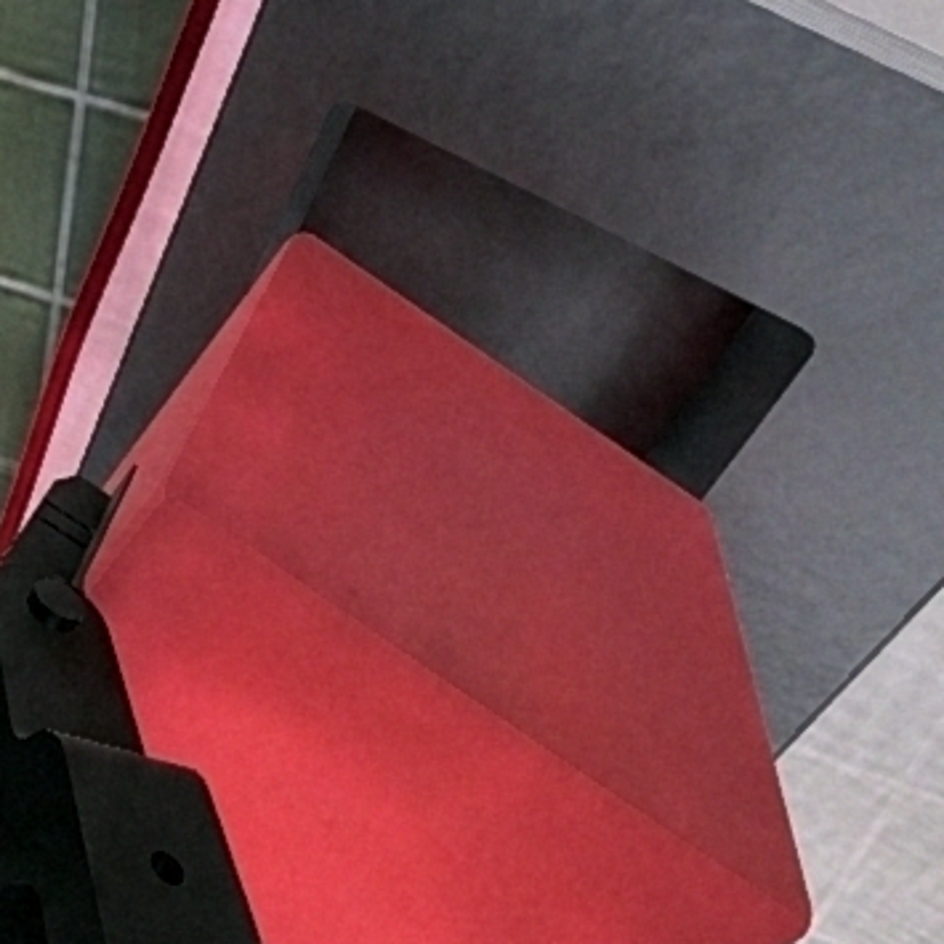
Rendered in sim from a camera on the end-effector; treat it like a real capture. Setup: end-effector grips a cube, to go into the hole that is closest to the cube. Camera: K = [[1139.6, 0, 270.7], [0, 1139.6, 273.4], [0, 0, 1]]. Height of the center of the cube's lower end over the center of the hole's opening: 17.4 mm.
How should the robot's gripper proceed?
Tilt the cube's back end 5° left, pivoting on its leading end. Roll it 11° counterclockwise, as seen from its back end. Move the cube 7.5 mm right and 13.9 mm towards the camera. Then slide it straight in.
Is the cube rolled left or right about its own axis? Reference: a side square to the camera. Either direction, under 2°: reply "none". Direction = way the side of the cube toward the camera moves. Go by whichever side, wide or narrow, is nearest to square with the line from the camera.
Right
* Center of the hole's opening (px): (457, 409)
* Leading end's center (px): (368, 521)
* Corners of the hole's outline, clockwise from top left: (333, 94), (825, 339), (564, 679), (168, 465)
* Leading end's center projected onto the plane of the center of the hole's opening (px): (391, 461)
